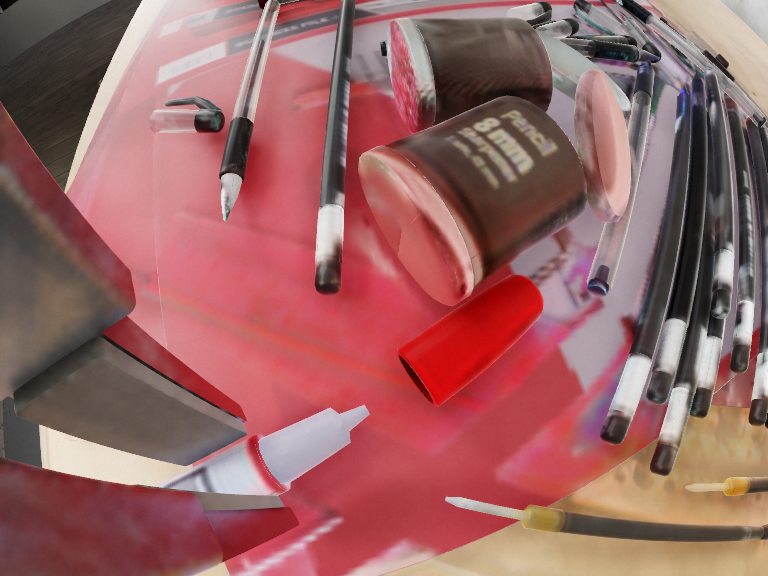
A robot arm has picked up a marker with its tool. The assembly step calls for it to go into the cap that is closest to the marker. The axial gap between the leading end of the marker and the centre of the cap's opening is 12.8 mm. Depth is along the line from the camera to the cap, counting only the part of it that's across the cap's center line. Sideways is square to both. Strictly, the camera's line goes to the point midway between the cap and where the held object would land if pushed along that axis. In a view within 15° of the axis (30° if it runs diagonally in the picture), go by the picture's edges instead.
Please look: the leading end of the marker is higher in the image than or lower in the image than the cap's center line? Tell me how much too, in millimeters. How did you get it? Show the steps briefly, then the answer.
Leading end at (367, 409), cap at (415, 379)
Gap along the axis ≈ 12.8 mm
Pushed straight in, it lands at (414, 376)
Its miss has a component of 2.9 px toward the top of the picture
Scale that way ≈ 4.42 px/mm
Offset = 2.9 / 4.42 = 0.7 mm
Answer: 0.7 mm higher
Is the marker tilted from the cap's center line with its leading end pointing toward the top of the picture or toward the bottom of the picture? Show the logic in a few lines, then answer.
Leading end at (367, 409)
30 mm back along its center line: (252, 471)
If it were straight, that would be at (257, 479)
The difference has a component of 9.6 px toward the top of the picture
At about 4.43 px/mm, that's 9.6 / 4.43 = 2.2 mm
Its tail end leans asin(2.2 / 30) = 4° that way, so its leading end points toward the bottom of the picture
Answer: down
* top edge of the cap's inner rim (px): (398, 355)
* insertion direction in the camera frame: [0.82, -0.54, 0.18]
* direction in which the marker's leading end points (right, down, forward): [0.86, -0.48, 0.17]
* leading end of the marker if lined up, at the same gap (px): (369, 411)
